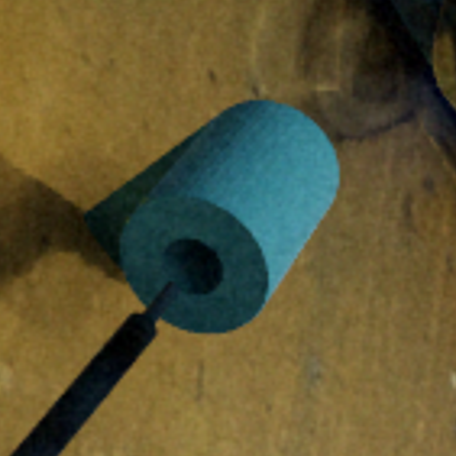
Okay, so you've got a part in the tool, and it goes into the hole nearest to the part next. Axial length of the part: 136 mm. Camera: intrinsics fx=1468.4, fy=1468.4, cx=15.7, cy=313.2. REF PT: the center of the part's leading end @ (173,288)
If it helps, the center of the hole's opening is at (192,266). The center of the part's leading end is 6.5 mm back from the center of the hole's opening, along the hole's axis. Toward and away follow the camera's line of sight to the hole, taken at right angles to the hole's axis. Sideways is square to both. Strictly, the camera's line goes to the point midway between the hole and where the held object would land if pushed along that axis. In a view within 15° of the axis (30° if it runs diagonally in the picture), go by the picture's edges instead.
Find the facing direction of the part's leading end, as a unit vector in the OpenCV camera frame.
[0.53, -0.58, 0.62]
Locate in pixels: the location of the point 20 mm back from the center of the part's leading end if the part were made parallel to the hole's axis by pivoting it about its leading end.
(115,363)
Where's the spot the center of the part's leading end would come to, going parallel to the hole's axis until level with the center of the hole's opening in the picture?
(190,266)
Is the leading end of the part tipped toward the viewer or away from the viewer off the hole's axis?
toward
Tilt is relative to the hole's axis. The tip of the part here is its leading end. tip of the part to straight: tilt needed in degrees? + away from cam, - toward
+8.7°
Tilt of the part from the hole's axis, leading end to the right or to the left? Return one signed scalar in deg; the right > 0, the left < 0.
1.0
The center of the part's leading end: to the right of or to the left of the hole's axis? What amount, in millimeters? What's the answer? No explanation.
0 mm
